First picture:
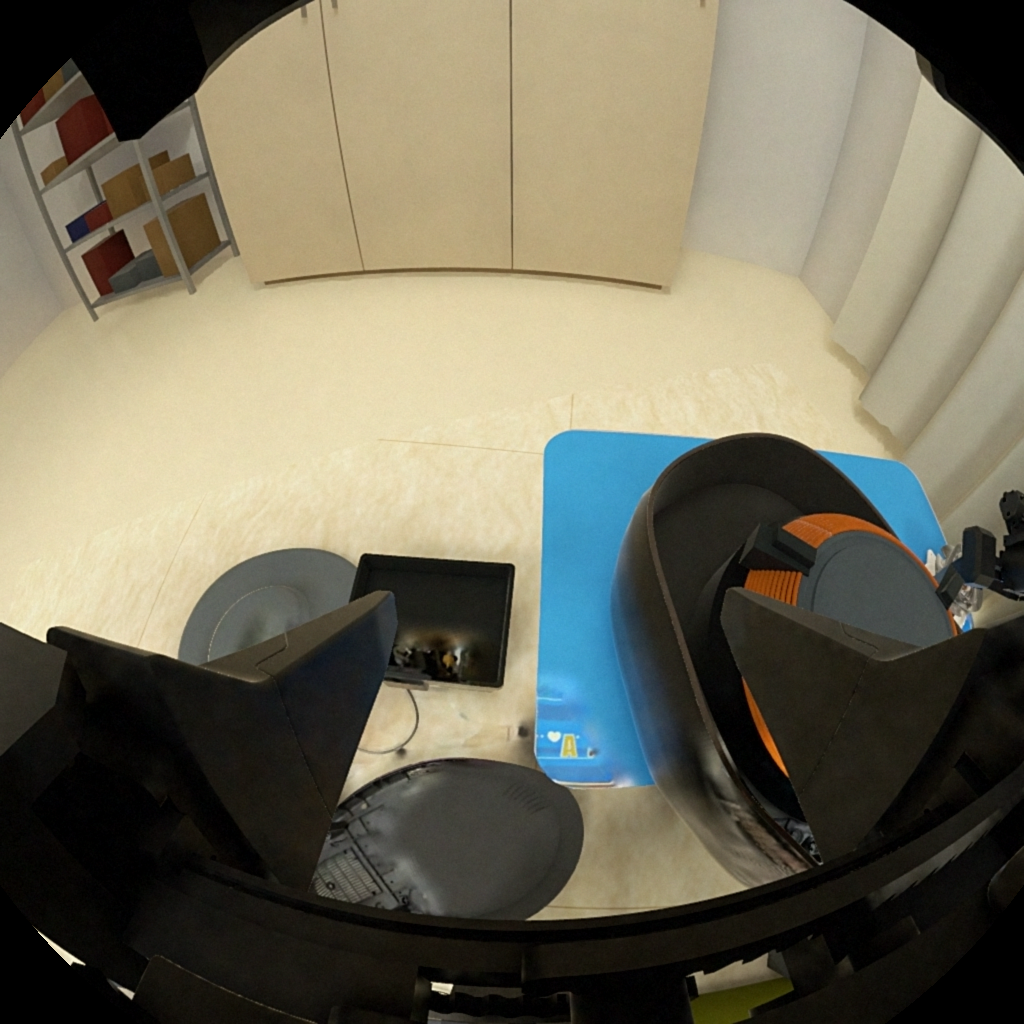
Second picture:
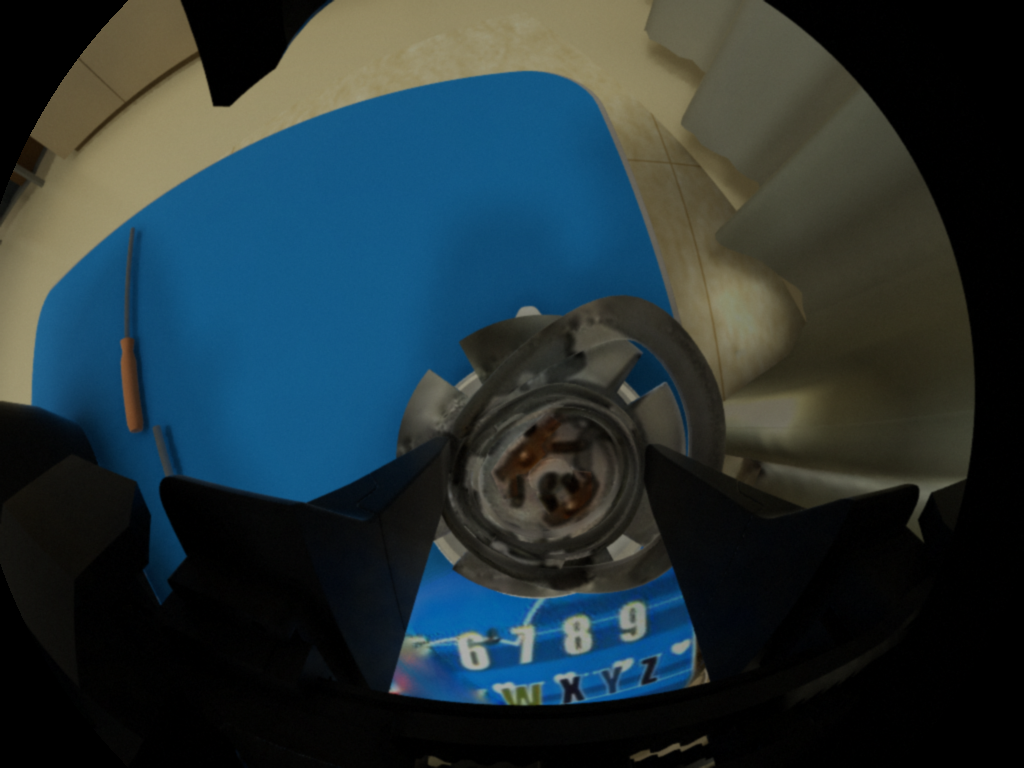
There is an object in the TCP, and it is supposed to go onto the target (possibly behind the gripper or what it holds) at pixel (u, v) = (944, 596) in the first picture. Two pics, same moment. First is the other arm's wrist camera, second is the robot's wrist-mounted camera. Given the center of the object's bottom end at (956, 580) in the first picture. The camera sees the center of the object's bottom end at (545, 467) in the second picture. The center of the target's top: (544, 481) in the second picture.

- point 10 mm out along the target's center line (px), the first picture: (949, 592)
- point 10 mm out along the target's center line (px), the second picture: (546, 484)
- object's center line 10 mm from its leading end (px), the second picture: (548, 475)
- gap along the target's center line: 27.8 mm
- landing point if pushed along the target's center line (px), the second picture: (539, 459)
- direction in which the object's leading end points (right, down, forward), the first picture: [0.03, 0.45, 0.89]
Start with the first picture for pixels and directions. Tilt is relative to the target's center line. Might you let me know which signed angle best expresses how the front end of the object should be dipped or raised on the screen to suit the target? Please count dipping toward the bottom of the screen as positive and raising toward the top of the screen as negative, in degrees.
+7°
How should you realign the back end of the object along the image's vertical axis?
Tilt it up
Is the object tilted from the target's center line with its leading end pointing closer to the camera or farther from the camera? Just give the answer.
farther
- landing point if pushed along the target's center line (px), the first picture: (942, 590)
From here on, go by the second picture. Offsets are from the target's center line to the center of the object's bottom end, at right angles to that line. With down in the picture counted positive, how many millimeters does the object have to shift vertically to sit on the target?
9.0 mm
